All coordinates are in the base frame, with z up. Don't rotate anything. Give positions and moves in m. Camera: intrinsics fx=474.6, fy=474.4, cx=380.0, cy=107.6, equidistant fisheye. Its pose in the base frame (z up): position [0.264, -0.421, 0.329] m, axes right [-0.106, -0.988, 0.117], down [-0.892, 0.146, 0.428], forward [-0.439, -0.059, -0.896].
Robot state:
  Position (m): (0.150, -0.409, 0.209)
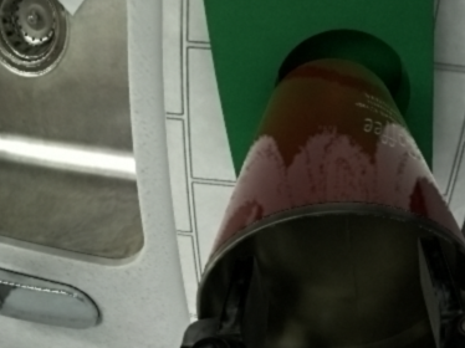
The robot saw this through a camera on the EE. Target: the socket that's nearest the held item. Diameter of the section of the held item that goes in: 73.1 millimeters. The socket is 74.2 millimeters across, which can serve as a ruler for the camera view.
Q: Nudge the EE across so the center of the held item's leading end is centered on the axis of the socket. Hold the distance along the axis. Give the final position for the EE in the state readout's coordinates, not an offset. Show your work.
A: Now at (0.150, -0.409, 0.209)
Move by (0.011, -0.008, 0.000)
x: 0.150 + 0.011 = 0.161
y: -0.409 - 0.008 = -0.417
z: 0.209 + 0.000 = 0.209
Final answer: (0.161, -0.417, 0.209)
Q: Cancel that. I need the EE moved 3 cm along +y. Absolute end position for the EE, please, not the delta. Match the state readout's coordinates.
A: (0.150, -0.379, 0.209)
